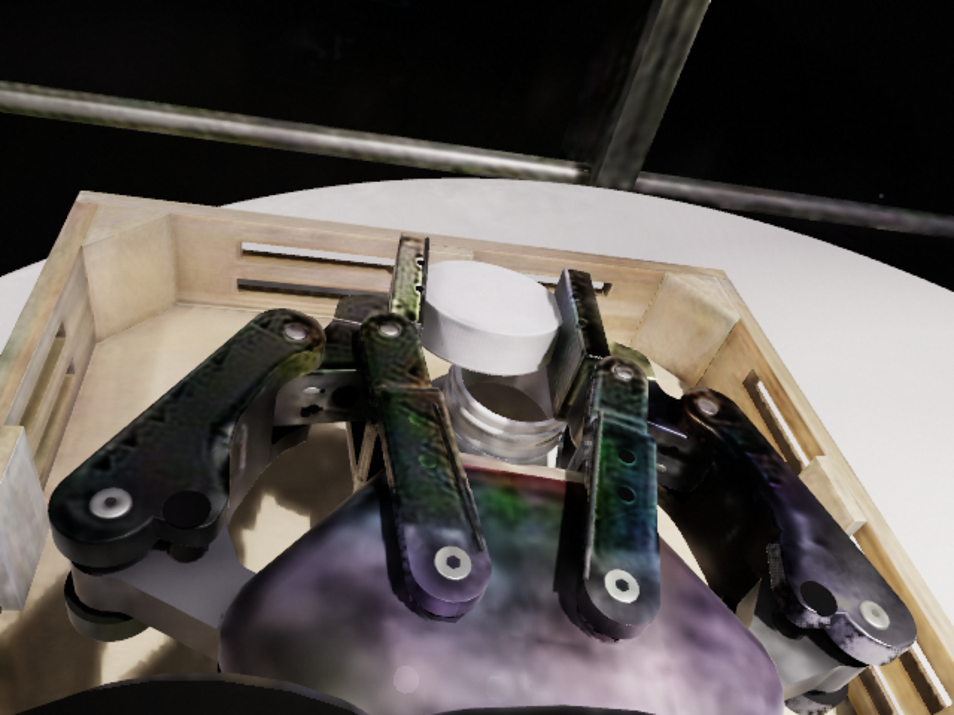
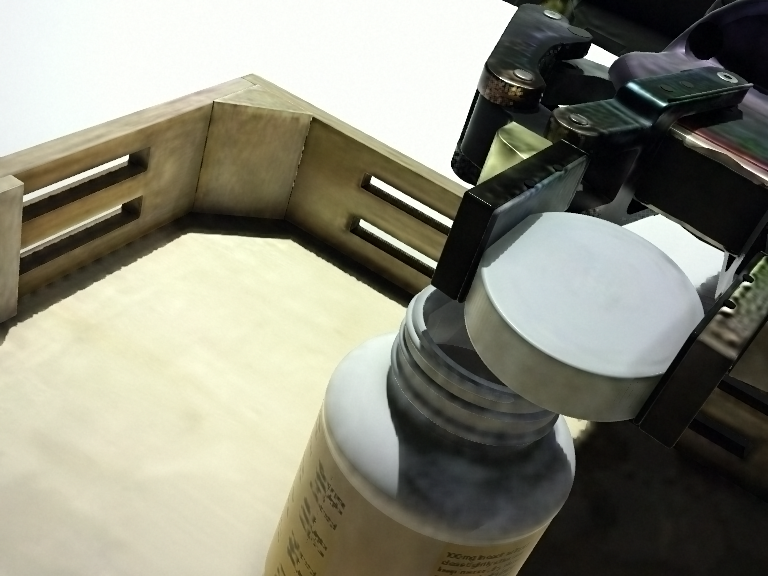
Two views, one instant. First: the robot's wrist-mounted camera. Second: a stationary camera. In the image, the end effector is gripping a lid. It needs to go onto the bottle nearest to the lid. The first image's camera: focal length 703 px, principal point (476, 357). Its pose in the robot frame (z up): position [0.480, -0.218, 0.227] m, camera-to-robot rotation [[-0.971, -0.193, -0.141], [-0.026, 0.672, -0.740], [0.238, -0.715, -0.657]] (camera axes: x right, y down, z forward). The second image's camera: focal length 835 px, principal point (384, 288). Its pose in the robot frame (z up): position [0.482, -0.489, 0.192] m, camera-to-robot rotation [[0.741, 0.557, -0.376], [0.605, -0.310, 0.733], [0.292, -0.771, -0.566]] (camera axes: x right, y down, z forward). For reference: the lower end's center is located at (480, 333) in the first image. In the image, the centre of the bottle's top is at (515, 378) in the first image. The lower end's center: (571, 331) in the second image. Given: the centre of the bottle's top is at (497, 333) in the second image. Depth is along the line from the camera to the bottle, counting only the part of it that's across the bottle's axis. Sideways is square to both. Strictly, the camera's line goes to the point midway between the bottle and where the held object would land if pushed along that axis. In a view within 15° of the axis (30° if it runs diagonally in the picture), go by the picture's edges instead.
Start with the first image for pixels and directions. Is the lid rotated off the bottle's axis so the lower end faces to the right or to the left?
Right
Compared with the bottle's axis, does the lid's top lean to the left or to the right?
Left
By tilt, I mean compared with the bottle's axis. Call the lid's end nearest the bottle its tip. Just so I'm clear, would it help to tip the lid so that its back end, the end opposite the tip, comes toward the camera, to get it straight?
Yes
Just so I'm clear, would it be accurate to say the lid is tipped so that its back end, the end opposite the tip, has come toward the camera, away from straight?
No
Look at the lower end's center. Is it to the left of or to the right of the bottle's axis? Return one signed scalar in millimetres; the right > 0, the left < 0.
-13
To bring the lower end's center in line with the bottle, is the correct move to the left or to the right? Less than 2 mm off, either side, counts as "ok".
Right
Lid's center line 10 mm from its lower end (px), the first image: (489, 299)
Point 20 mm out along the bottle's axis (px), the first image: (537, 323)
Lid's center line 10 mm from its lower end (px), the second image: (590, 293)
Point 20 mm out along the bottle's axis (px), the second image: (537, 252)
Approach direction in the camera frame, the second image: [-0.29, 0.77, 0.57]
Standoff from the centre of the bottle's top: 11 mm
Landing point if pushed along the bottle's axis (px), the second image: (546, 376)
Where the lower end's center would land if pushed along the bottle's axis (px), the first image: (470, 364)
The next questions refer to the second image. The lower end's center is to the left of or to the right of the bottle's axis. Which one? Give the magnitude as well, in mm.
12 mm right
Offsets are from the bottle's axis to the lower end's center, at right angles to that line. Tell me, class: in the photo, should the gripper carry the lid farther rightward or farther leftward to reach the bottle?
It should carry it farther leftward.
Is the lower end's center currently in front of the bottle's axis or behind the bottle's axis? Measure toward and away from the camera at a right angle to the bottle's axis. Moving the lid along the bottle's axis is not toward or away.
In front
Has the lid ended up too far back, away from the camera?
No
